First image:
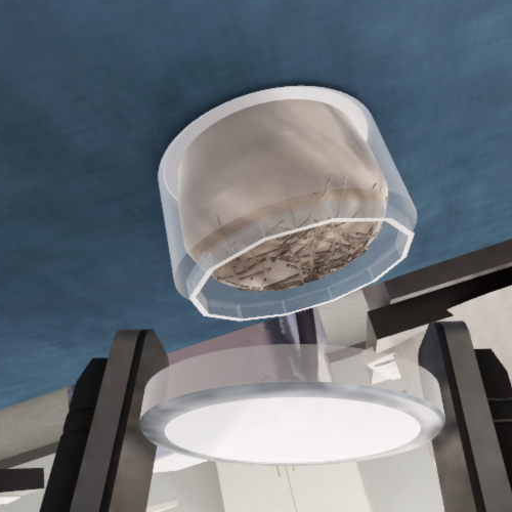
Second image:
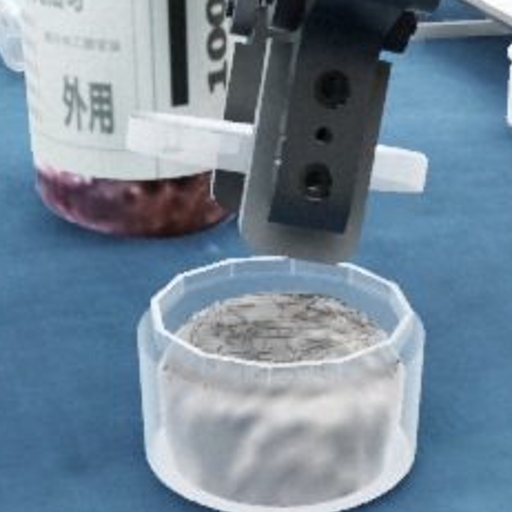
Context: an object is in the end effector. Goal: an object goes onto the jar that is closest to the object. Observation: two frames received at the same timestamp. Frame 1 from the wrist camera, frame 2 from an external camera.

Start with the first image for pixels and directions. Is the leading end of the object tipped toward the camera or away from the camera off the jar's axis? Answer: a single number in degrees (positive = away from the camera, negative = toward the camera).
10
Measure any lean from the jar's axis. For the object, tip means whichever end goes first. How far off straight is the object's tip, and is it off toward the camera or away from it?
10°, away from the camera
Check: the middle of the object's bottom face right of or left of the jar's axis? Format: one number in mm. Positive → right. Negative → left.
-10
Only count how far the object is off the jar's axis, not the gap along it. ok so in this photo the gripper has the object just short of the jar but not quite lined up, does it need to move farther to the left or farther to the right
farther to the right
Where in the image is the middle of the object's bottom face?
(292,401)
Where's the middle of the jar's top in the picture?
(305,276)
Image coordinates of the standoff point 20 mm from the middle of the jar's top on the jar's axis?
(330,357)
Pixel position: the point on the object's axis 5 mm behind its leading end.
(293,425)
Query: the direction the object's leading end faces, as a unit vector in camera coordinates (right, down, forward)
[-0.01, -0.80, 0.60]
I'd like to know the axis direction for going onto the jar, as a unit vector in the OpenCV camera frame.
[-0.27, -0.85, 0.45]
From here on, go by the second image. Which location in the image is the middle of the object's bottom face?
(276,168)
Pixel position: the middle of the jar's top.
(282,306)
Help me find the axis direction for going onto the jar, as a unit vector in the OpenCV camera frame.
[-0.03, 0.87, 0.49]
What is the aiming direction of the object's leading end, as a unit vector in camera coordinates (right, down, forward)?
[-0.15, 0.96, 0.23]
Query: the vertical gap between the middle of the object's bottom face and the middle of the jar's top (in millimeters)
27 mm
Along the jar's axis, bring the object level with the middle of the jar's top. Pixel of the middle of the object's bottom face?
(275,286)
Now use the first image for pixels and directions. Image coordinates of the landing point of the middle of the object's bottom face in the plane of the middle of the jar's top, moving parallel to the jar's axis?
(262,287)
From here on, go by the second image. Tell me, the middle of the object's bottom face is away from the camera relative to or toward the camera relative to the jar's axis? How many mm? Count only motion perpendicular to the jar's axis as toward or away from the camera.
Away, 10 mm
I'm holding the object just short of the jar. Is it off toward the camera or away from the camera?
It's off away from the camera.
